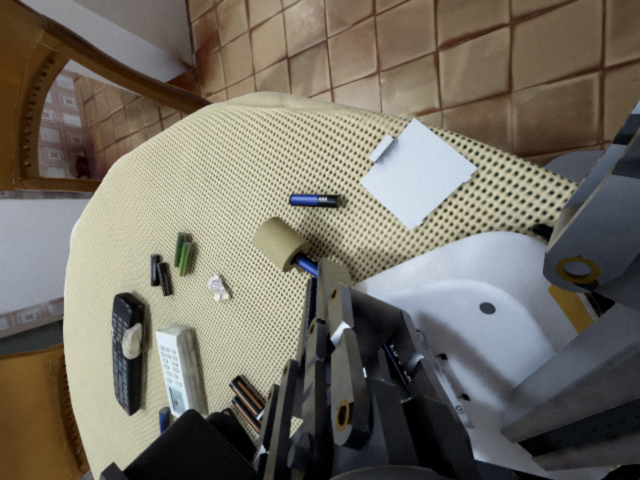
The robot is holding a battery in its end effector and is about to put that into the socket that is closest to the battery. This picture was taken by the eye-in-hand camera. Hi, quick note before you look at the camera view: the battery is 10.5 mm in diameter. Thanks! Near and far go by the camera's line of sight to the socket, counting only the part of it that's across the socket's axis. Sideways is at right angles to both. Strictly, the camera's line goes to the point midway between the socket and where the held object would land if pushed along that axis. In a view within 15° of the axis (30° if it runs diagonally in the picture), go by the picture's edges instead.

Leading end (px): (299, 258)
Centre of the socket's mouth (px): (297, 257)
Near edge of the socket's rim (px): (294, 255)
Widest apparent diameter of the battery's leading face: 14 px
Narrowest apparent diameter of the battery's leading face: 3 px
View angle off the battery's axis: 76 degrees
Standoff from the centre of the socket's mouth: 1.6 mm
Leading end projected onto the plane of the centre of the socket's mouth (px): (297, 256)
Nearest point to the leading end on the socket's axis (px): (298, 258)
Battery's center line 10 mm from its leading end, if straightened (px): (308, 266)
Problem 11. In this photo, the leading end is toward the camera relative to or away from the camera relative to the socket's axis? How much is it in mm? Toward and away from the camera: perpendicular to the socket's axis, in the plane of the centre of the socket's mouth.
Can't tell exactly from this view: probably between 3.0 mm toward and 7.0 mm away. I'd look again from closer, or from another side.
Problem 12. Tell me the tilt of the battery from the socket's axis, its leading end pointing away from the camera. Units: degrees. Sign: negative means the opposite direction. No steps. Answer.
-4
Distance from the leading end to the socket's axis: 0.7 mm
